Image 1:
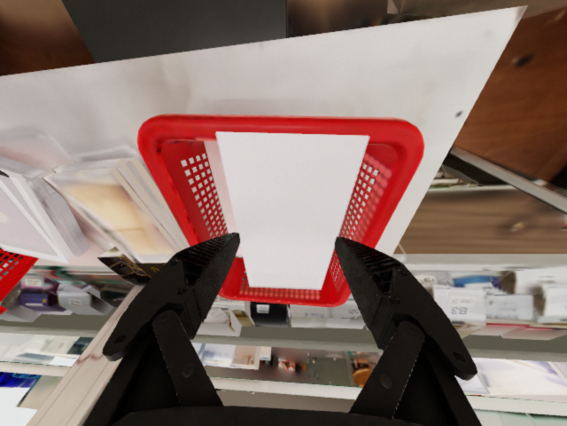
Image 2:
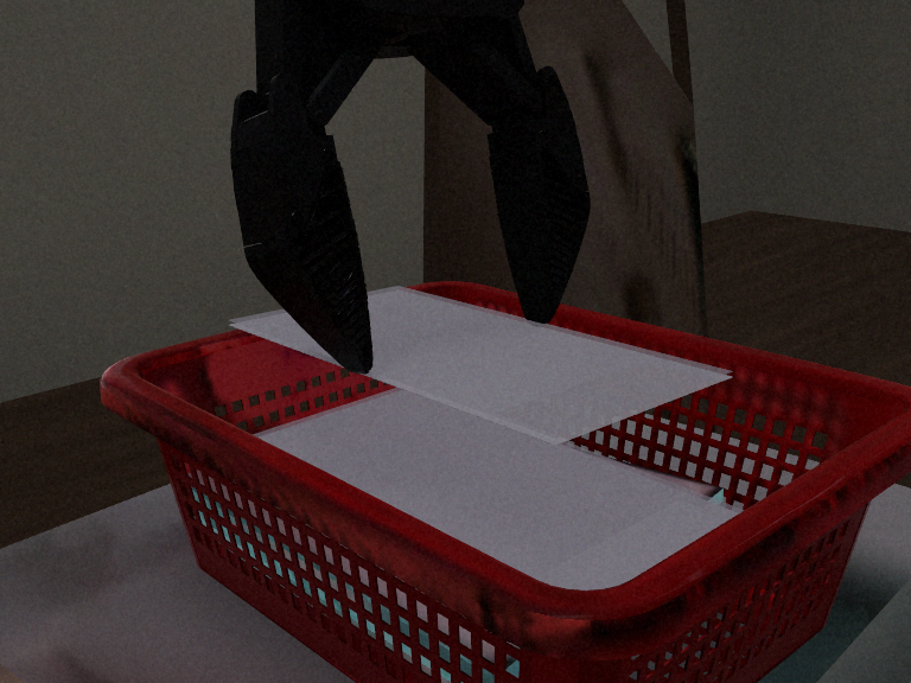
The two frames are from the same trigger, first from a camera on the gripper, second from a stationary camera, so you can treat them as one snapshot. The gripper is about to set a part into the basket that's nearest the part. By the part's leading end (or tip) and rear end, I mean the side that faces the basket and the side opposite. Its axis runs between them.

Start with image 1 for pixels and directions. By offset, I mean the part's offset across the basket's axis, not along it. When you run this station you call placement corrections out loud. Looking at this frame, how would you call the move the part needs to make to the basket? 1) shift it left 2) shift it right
1

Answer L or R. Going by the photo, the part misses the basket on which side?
R

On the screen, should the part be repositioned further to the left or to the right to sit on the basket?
It should be repositioned further to the left.

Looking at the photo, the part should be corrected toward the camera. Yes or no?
No

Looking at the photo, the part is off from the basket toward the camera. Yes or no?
Yes

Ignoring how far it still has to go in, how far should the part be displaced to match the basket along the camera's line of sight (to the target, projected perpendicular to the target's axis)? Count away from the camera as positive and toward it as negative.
+28.0 mm
